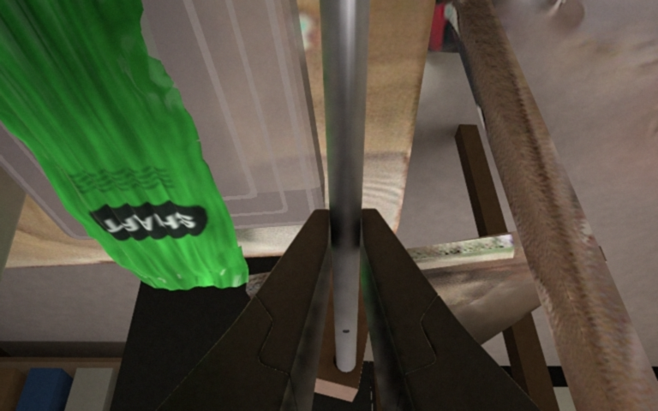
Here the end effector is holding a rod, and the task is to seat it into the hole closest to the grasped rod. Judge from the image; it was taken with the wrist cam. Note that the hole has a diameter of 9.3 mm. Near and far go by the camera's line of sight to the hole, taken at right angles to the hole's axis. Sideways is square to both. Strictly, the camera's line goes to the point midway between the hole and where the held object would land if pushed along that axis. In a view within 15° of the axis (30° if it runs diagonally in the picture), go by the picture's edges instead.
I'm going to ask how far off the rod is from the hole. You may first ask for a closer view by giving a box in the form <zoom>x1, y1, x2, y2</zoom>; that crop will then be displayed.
<zoom>290, 310, 390, 410</zoom>
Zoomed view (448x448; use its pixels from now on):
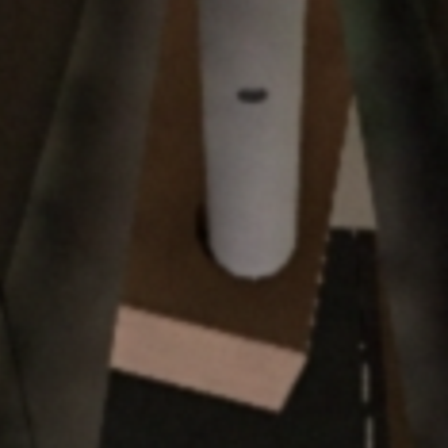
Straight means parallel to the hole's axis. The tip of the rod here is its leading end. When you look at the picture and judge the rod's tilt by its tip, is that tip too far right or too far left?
The tip is too far right.
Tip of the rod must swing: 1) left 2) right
1
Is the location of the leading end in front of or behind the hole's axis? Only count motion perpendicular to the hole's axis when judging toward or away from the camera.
In front
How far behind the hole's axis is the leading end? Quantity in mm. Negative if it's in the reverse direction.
-4.0
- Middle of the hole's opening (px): [242, 224]
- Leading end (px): [252, 238]
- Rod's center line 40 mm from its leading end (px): [251, 50]
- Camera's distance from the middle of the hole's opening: 21.5 cm
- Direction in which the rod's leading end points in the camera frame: [0.03, 0.61, 0.79]
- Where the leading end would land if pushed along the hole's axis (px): [239, 269]
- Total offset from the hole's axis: 4.2 mm
